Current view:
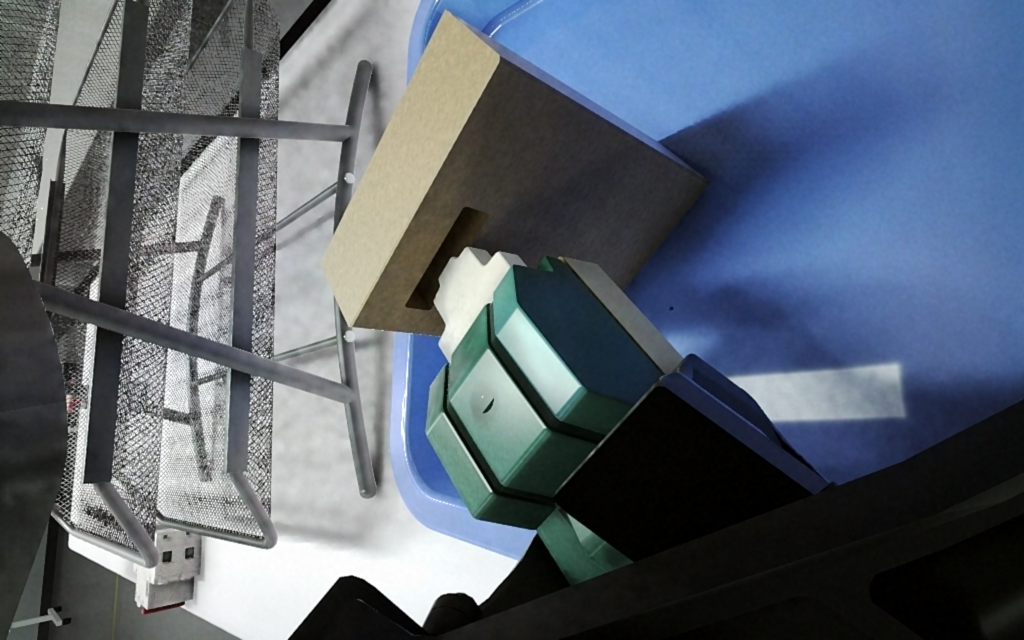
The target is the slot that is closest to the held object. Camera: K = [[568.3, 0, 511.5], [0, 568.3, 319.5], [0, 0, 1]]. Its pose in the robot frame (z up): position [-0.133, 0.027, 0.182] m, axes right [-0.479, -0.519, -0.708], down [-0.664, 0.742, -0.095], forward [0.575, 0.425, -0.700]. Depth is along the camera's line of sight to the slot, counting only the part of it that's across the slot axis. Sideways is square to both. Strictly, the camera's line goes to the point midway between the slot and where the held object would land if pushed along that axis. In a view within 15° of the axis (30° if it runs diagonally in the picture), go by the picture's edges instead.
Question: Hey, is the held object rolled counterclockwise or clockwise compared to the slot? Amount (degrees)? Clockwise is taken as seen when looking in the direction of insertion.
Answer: 1.4° counterclockwise
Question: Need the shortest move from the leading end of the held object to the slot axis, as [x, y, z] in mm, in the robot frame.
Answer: [0.0, -1.0, 2.8]
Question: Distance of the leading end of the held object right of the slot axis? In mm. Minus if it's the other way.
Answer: +0.8
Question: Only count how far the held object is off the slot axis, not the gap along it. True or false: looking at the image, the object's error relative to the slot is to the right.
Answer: True
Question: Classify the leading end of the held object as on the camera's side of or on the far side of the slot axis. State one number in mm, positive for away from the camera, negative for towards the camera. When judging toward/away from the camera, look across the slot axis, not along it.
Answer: +2.9
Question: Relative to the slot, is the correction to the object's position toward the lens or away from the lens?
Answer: Toward the lens
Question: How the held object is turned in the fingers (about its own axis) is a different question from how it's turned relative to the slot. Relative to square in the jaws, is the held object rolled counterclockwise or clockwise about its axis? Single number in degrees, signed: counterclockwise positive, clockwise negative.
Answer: +0.3
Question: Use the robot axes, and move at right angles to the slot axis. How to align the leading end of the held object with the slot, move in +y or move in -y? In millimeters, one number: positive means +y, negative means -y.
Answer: -1.0
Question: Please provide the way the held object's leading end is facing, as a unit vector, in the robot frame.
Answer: [1.00, -0.02, 0.04]
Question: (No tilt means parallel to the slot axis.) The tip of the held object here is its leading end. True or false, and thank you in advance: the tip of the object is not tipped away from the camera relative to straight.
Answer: True
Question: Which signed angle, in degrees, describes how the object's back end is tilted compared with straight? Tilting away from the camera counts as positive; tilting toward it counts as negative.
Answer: +2.3°
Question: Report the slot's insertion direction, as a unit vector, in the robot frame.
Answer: [1.00, 0.00, 0.00]
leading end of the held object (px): (454, 268)
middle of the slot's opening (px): (446, 261)
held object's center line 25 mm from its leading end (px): (497, 330)
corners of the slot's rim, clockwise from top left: (464, 205), (490, 214), (430, 310), (403, 307)
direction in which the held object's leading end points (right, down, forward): [-0.50, -0.68, 0.54]
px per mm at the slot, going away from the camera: 2.5
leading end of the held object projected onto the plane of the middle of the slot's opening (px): (452, 266)
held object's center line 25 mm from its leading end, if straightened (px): (495, 328)
